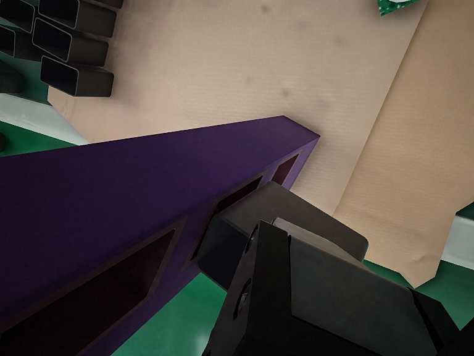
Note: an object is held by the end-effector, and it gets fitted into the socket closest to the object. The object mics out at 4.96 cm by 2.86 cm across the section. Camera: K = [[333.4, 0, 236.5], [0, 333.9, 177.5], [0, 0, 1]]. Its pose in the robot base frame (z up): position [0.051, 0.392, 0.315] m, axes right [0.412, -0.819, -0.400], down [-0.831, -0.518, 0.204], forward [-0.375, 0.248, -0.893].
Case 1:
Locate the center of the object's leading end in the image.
(234, 217)

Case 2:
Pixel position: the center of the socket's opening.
(230, 213)

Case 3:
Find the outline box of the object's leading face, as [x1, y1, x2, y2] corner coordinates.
[192, 178, 268, 264]

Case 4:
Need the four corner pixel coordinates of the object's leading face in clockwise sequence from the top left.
(213, 212), (268, 178), (248, 220), (192, 264)

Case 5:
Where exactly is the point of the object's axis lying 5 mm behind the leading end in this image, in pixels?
(243, 223)

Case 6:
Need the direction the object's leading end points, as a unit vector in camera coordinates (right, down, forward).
[-0.80, -0.51, 0.31]

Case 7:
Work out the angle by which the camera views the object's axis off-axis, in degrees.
75.3°

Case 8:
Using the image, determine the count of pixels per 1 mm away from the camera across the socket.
0.4

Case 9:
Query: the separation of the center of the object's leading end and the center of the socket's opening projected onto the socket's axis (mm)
3.4 mm

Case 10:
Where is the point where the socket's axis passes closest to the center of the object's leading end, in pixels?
(236, 217)

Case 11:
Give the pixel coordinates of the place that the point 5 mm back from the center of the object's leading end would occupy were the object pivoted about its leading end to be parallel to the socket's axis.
(243, 223)

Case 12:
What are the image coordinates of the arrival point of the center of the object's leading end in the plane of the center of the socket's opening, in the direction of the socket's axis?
(228, 213)

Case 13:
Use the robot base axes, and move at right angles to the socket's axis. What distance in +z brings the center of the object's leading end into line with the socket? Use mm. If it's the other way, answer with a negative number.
-4.6

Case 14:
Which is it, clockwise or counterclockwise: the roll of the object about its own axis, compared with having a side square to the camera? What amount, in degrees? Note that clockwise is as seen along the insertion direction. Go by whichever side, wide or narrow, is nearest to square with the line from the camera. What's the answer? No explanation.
counterclockwise, 34.2°

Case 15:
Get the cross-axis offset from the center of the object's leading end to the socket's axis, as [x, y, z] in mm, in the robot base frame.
[-2.0, 0.0, -4.6]

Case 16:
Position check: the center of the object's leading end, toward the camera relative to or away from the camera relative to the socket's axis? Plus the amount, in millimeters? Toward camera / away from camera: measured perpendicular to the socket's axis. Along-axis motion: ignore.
Can't tell exactly from this view: somewhere between 9.0 mm toward and 1.0 mm away. A closer look or another angle would help.

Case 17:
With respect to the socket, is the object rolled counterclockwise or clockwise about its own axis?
counterclockwise

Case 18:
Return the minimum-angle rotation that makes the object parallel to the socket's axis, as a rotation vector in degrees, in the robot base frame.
[3, 0, -1]

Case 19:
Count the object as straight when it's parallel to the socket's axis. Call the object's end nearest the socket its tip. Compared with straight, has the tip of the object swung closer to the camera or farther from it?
farther
